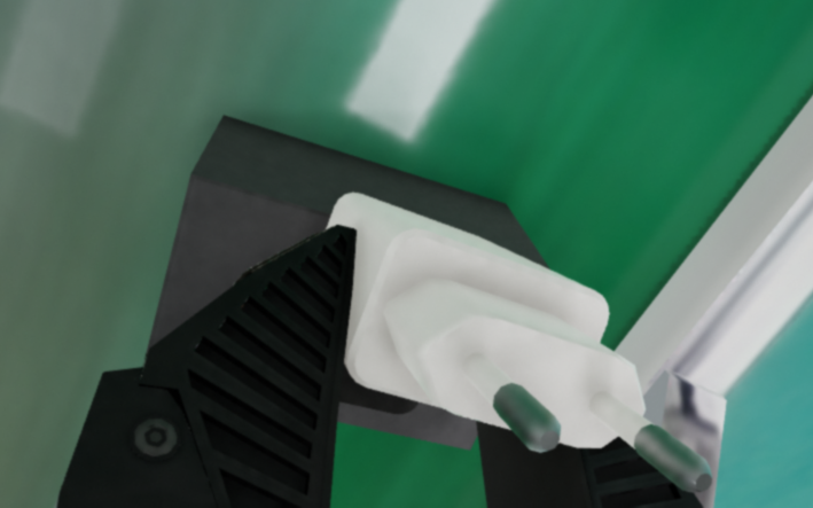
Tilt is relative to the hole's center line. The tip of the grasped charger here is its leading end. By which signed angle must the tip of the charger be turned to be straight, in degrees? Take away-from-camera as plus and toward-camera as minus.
-14°
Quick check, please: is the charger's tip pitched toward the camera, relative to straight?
No
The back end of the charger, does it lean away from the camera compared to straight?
No
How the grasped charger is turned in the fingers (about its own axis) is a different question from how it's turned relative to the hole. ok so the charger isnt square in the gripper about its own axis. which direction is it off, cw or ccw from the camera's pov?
ccw
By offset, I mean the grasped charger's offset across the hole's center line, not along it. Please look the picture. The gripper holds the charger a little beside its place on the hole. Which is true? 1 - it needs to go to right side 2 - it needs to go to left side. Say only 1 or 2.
2
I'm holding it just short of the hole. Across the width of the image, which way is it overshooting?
To the right.
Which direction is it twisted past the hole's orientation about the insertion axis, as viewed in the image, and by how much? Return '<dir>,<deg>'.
clockwise,4
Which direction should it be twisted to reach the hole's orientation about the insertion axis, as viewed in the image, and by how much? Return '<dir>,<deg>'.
counterclockwise,4
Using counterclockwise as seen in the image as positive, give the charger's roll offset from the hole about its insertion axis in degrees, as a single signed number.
-4
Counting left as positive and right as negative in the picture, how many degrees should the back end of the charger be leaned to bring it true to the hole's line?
10°
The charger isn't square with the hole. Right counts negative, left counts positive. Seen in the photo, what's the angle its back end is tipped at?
-10°
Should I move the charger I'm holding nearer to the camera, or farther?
I should move it farther.
